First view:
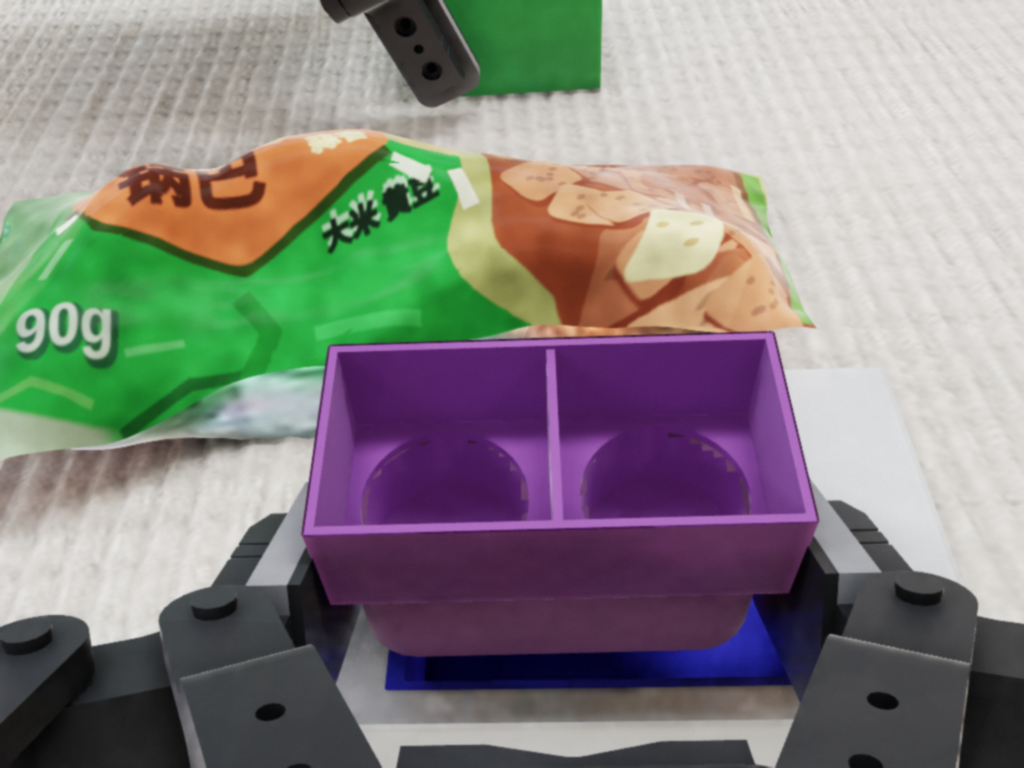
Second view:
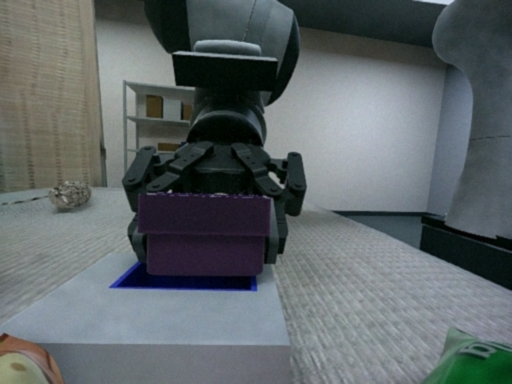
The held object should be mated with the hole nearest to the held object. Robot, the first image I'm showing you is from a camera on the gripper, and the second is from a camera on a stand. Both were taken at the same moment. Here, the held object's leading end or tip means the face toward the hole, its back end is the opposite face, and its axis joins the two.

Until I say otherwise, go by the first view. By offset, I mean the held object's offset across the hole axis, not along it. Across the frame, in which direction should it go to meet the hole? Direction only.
right
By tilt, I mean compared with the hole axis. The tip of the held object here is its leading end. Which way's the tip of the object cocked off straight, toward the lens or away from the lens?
Away
